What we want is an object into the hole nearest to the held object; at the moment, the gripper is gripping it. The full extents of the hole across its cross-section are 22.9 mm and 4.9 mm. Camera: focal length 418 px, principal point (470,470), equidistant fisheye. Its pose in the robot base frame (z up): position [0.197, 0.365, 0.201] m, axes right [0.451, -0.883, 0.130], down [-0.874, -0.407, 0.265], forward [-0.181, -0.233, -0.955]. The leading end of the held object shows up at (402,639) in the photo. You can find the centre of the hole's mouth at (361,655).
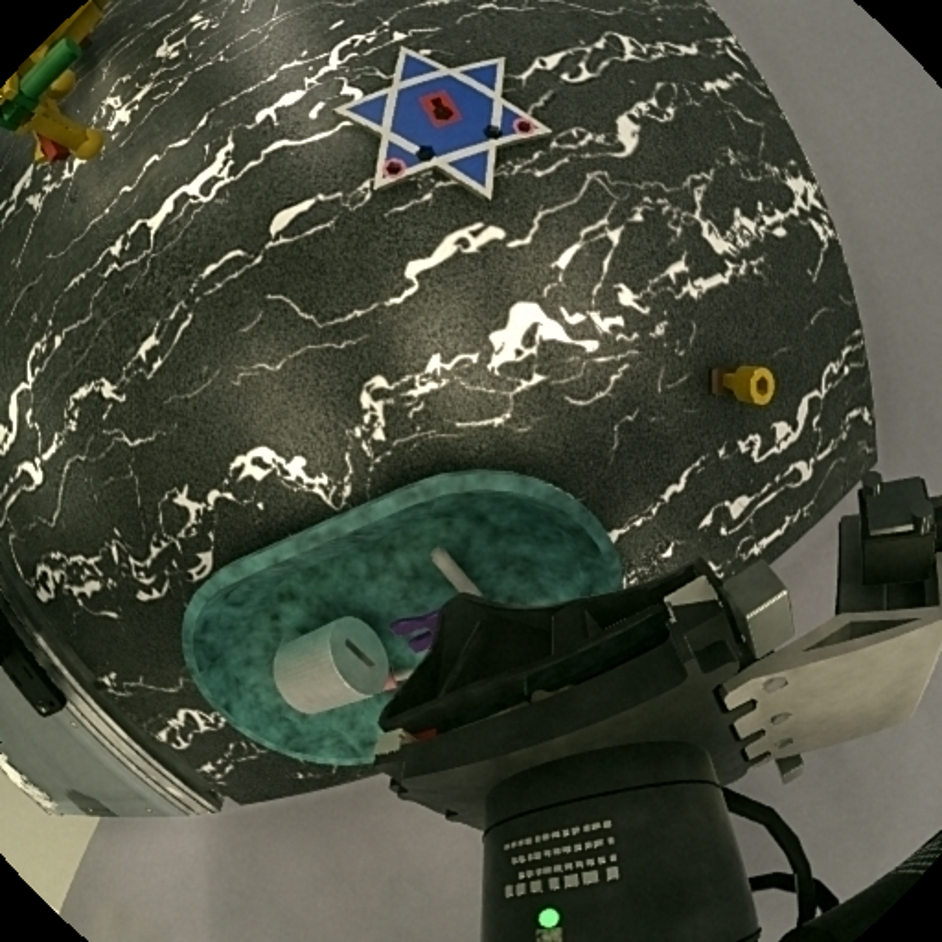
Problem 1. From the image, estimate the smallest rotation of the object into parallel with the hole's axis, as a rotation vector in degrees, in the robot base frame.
[-1, -1, 1]

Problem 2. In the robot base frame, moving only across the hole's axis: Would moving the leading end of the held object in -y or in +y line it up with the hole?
+y

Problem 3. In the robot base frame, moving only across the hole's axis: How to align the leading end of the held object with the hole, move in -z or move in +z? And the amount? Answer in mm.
+z, 5.2 mm

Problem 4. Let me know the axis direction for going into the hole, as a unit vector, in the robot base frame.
[-0.86, 0.47, -0.21]

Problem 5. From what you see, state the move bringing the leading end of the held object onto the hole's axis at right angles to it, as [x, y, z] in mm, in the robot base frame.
[1.0, 4.2, 5.2]

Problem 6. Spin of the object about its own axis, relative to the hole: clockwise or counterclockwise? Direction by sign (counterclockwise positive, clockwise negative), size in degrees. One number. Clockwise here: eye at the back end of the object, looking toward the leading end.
3

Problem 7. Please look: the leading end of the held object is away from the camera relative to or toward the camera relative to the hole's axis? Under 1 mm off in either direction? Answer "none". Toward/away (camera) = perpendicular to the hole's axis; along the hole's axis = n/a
Away

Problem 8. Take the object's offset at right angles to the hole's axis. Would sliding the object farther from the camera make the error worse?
Yes

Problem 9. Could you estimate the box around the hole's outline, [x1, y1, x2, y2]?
[344, 637, 377, 672]

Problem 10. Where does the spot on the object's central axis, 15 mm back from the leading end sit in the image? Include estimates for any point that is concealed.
(427,628)

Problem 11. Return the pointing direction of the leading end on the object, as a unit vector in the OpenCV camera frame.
[-0.85, 0.49, 0.21]

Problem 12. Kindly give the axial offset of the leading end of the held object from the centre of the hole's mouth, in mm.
22.6 mm

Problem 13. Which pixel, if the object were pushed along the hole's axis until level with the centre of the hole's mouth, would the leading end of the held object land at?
(368,653)

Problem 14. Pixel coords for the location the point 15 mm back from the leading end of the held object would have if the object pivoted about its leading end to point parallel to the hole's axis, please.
(427,628)

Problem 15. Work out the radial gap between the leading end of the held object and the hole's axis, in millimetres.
6.7 mm
